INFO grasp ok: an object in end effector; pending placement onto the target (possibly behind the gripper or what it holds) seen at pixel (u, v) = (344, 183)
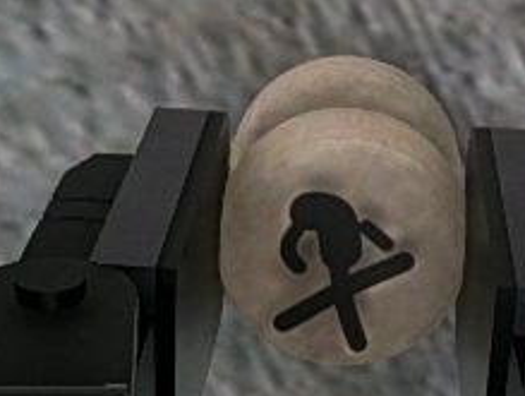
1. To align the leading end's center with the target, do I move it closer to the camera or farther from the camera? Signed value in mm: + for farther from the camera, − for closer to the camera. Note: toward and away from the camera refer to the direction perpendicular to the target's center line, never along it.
-0.3

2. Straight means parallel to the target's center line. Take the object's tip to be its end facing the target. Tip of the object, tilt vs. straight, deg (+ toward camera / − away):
7°

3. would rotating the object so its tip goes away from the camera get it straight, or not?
yes

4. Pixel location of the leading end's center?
[345, 214]

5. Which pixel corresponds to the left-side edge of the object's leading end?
[226, 204]

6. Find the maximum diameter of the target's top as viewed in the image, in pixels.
221

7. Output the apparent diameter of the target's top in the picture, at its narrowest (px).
212

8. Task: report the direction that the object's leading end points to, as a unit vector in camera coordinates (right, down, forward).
[-0.01, -0.38, 0.92]

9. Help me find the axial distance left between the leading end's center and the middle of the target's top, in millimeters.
10.3

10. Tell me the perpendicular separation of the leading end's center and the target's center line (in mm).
0.5
